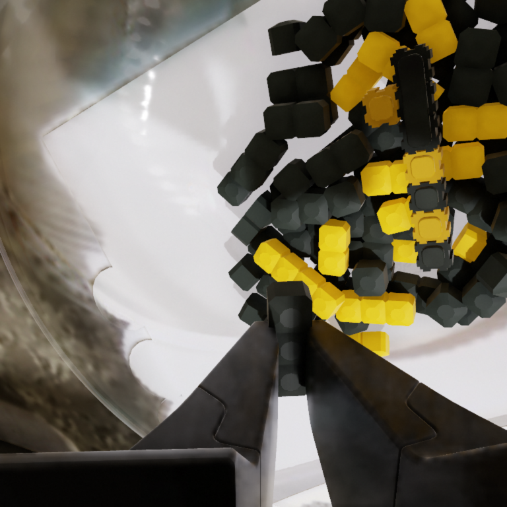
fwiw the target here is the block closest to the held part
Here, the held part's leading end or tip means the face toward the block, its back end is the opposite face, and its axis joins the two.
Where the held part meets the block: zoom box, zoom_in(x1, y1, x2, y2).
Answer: zoom_in(200, 180, 430, 410)
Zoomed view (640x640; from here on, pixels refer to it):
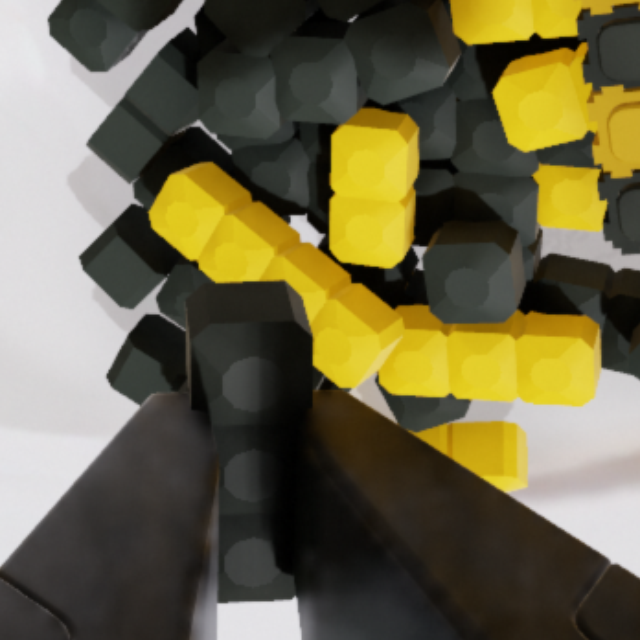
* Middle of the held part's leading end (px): (243, 420)
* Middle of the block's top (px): (364, 201)
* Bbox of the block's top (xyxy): [326, 129, 405, 271]
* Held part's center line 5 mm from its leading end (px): (250, 456)
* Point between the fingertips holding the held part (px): (234, 459)
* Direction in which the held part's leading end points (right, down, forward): [-0.03, -0.38, 0.92]
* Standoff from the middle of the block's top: 40 mm
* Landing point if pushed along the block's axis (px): (367, 222)

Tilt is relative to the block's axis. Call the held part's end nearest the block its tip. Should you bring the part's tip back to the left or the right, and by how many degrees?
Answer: The right, 23°

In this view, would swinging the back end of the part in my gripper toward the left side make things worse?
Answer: No

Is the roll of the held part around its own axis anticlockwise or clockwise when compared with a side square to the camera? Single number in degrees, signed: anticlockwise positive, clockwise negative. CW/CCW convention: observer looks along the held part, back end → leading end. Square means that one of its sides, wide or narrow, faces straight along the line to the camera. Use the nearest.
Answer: -8

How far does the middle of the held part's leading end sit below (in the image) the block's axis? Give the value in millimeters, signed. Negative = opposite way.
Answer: 2

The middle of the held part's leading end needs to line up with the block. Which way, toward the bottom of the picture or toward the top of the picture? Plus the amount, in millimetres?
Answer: 2 mm up
